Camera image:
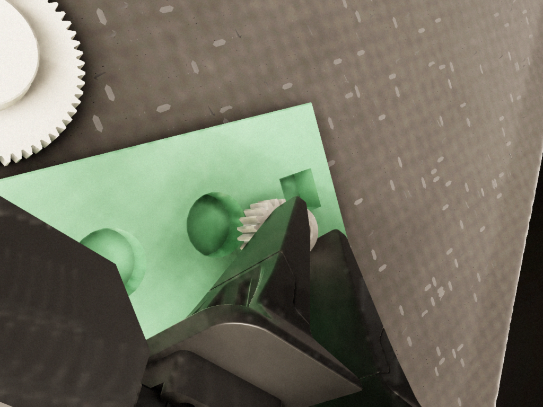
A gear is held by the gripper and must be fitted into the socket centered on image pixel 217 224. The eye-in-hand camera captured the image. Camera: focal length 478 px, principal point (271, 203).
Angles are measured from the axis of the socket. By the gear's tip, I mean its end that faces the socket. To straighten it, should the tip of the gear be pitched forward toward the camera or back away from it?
The tip should be pitched back away from the camera.

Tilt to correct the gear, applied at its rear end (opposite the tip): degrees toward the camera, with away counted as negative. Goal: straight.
3°

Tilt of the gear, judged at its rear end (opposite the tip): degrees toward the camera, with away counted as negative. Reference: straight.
-3°

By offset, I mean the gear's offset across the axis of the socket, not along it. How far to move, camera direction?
14.0 mm toward the camera.

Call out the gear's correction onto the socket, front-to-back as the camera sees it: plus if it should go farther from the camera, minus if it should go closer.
-14.0 mm

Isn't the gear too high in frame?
No

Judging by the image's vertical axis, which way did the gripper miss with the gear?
Down
